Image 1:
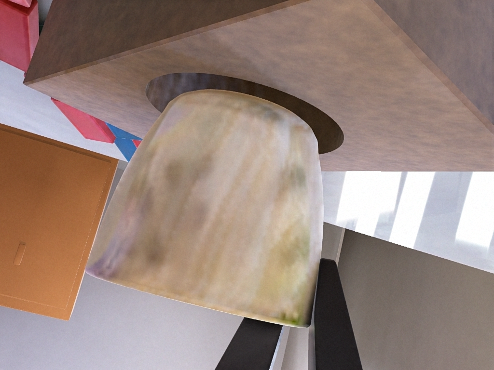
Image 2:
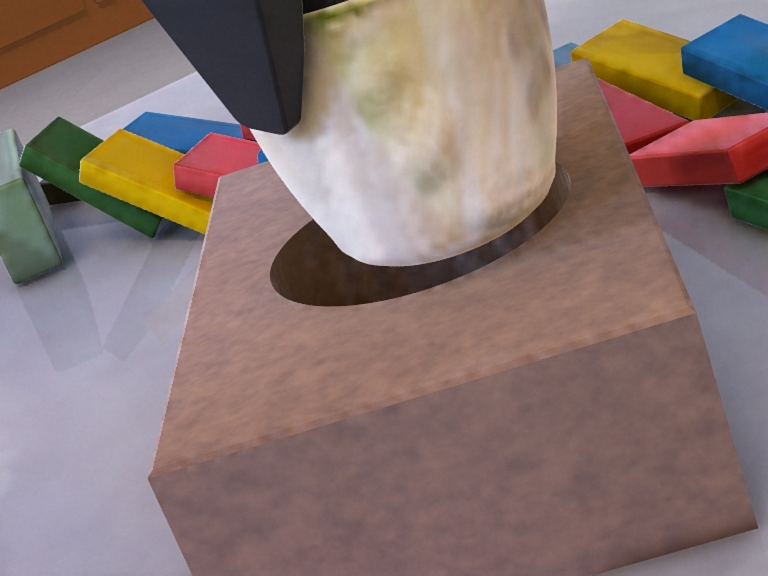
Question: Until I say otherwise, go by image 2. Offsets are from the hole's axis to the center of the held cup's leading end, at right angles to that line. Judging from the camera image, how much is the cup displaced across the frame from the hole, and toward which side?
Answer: 6.0 mm toward the right
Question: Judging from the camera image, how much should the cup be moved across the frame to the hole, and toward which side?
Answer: 6.0 mm toward the left
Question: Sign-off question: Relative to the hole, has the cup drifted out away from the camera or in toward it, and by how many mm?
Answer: In toward the camera, 8.6 mm
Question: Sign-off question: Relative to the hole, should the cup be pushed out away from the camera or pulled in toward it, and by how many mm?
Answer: Out away from the camera, 8.6 mm
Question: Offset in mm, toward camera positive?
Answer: 8.6 mm
